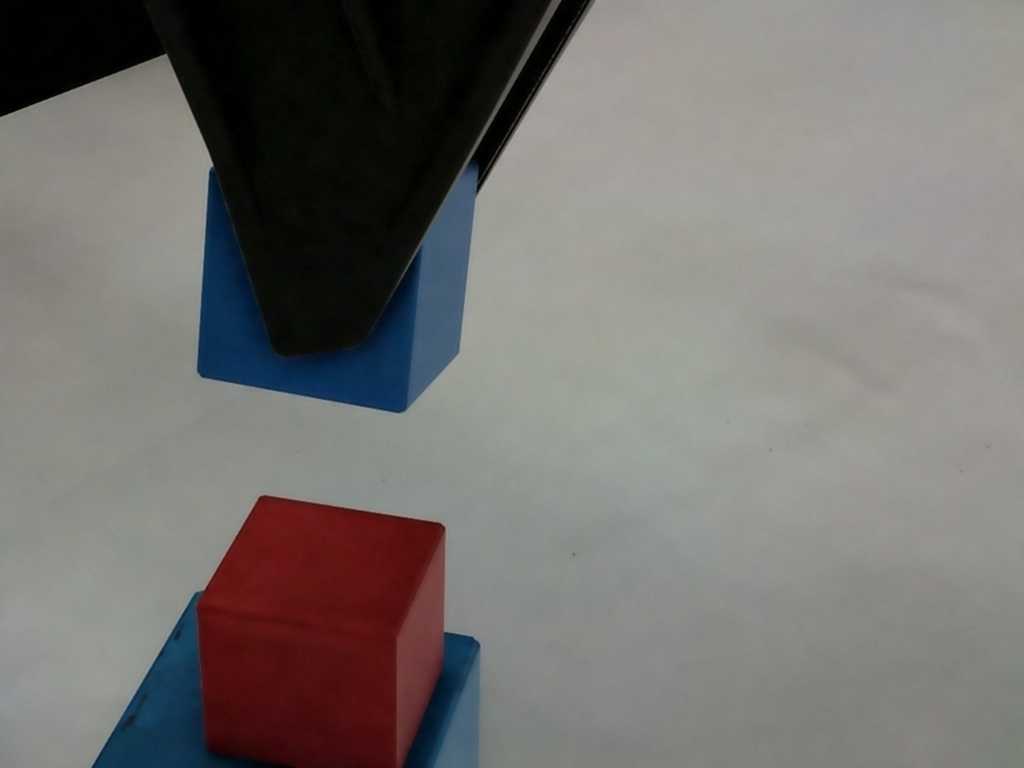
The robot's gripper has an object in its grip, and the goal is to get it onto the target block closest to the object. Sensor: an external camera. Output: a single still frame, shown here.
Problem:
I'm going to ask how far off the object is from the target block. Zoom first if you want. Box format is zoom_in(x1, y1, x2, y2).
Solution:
zoom_in(160, 278, 650, 768)
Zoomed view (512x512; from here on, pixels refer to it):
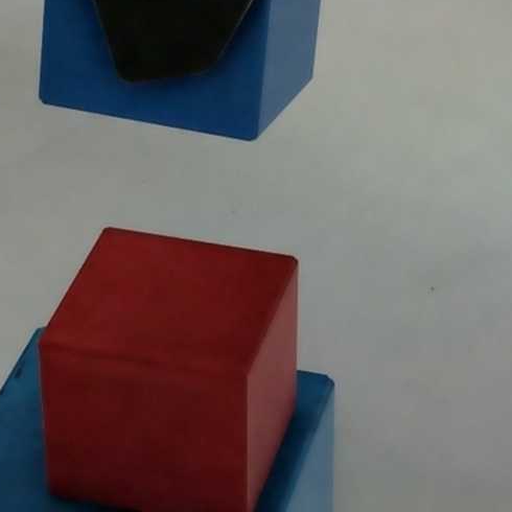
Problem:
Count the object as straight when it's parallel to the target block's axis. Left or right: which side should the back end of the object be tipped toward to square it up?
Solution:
Left
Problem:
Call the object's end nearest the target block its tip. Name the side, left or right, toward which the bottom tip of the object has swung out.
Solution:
left
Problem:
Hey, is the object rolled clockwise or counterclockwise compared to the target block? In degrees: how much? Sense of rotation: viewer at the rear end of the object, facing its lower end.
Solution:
Clockwise, 1°
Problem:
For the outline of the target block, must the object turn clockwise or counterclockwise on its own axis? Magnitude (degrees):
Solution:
Counterclockwise, 1°
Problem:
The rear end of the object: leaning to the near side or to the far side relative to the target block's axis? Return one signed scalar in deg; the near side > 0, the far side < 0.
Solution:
-13
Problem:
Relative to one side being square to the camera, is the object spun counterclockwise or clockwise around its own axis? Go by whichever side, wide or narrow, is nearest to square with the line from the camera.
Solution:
Clockwise
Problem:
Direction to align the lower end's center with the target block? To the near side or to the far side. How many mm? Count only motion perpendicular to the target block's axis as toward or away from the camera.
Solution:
Far side, 0.4 mm
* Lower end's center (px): (180, 92)
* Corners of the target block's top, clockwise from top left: (104, 223), (300, 254), (246, 376), (33, 340)
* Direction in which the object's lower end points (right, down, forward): [-0.11, 0.94, 0.31]
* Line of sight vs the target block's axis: 53°
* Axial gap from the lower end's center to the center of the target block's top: 33.7 mm
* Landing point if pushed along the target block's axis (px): (185, 297)
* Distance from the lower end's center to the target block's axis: 2.0 mm
